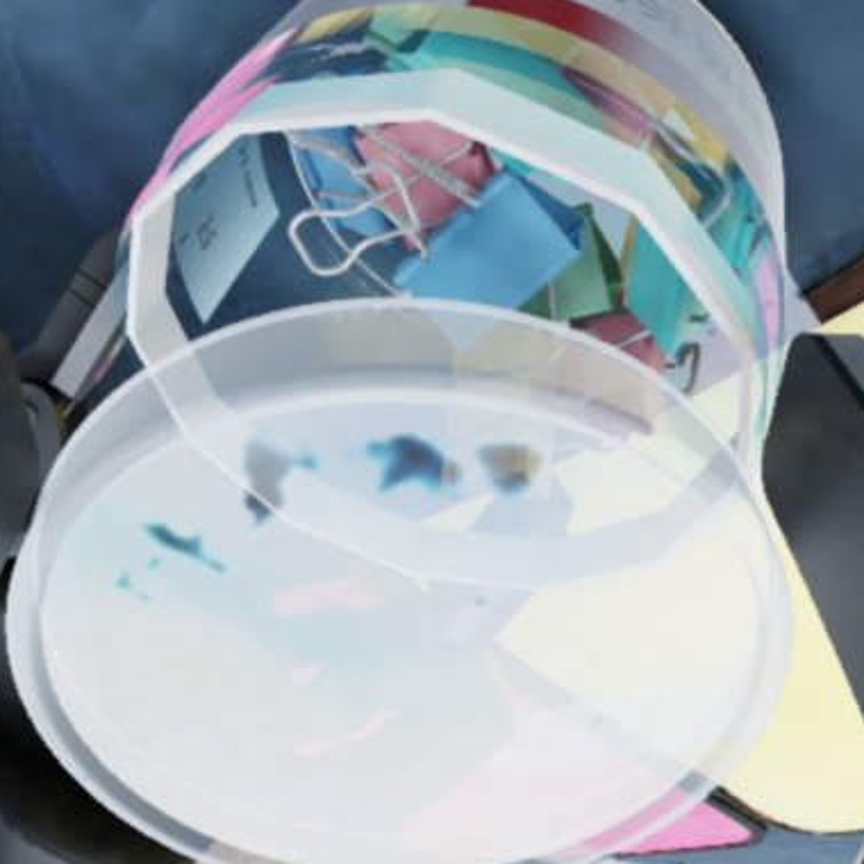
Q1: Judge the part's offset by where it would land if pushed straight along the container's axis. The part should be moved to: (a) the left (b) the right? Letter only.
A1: a

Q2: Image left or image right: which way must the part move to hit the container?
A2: Image left

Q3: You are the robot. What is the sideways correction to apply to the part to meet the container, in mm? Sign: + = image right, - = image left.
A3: -8.9 mm

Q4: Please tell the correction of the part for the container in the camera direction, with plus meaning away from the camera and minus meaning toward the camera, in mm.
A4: -14.3 mm

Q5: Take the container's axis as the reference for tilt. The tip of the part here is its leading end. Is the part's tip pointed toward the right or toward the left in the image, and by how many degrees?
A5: Toward the left, 13.0°

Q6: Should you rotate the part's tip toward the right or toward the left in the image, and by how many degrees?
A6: Toward the right, 13.0°

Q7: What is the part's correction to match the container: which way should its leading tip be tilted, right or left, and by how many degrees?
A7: Right, 13.0 degrees

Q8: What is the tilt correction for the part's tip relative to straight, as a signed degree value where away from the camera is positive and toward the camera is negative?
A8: -20.5°
